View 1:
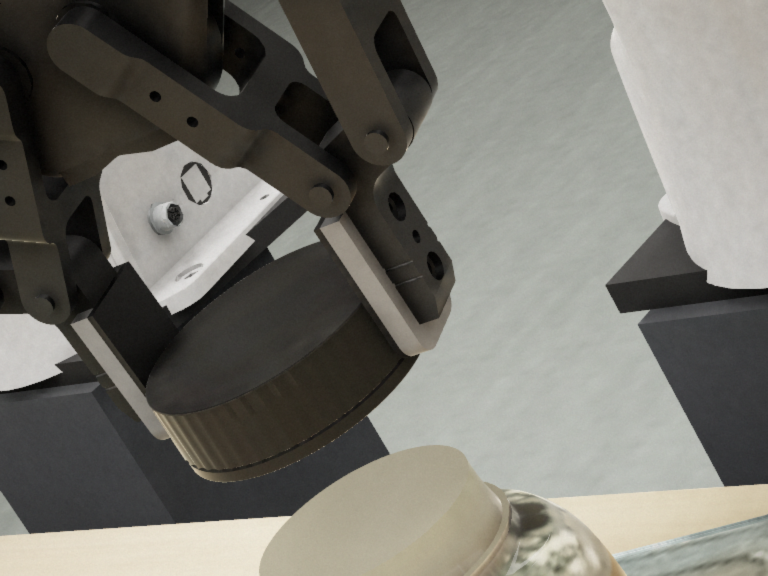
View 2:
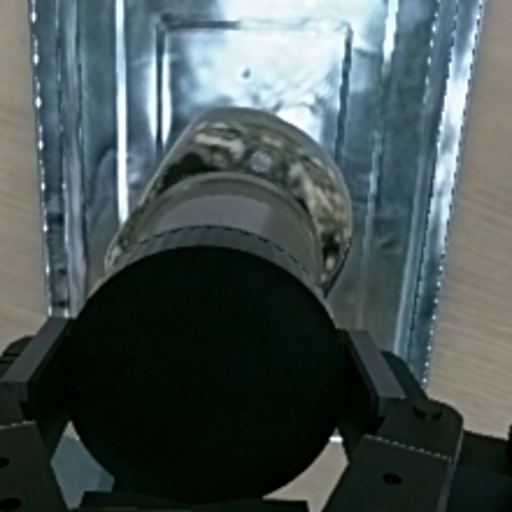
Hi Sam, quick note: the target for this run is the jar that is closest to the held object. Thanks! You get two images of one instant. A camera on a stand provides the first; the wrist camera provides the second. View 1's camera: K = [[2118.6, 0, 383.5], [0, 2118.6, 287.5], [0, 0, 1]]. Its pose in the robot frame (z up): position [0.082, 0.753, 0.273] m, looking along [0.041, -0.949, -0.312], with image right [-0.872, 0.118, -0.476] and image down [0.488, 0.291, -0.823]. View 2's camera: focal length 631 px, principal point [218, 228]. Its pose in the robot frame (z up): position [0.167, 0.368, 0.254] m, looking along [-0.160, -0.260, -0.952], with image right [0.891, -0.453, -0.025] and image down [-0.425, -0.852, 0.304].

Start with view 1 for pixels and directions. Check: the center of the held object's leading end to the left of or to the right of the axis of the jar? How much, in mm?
Right, 4.6 mm

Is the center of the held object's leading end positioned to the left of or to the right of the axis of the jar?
Right
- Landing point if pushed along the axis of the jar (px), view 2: [212, 293]
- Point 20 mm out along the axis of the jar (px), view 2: [222, 313]
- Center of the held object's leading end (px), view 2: [207, 348]
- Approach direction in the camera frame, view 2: [0.03, -0.30, 0.95]
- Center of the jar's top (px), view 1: [362, 517]
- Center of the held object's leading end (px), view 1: [308, 388]
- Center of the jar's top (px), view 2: [223, 284]

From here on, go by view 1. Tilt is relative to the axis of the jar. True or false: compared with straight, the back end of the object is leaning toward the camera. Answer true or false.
true

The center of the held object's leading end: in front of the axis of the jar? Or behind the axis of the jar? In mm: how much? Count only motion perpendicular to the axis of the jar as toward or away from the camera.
Behind, 0.7 mm
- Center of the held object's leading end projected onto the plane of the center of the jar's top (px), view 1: [379, 505]
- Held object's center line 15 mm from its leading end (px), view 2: [205, 375]
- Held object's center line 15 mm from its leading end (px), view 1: [273, 337]

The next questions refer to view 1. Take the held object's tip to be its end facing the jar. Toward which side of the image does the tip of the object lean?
Right

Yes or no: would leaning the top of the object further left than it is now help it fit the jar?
no

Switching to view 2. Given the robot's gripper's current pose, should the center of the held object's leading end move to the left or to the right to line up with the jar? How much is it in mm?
Right, 3.3 mm
